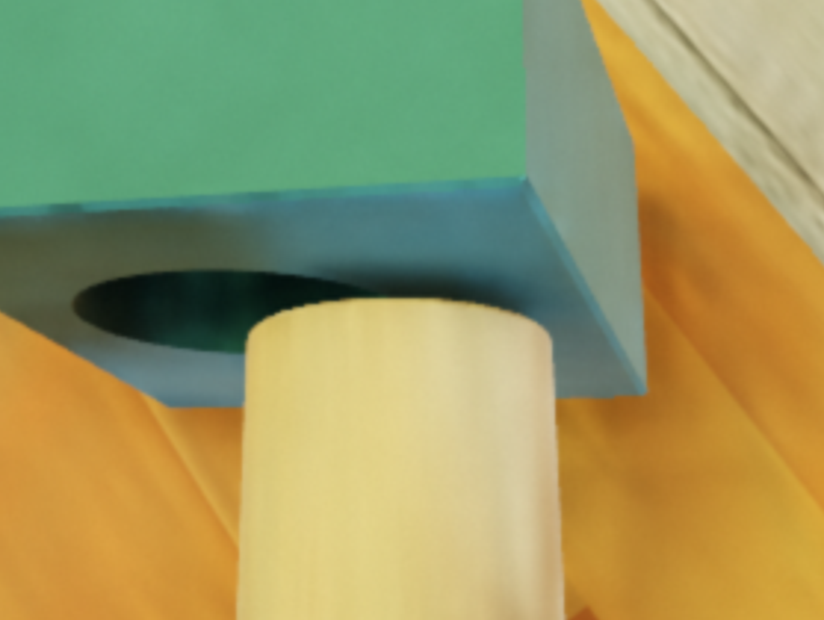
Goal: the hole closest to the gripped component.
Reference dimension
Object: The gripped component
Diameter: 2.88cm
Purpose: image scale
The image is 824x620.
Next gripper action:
Move the gripped component 15.3 mm to the left and 5.8 mm away from the viewer. Then guide it straight in.

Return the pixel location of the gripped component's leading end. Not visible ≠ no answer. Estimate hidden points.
[398, 336]

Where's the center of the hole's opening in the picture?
[241, 315]

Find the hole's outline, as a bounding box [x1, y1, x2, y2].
[72, 269, 410, 354]

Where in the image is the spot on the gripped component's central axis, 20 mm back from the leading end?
[399, 559]

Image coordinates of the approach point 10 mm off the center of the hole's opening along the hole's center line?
[235, 419]

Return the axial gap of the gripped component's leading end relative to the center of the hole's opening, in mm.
2.9 mm

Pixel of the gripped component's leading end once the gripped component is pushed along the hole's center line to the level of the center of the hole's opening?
[399, 306]
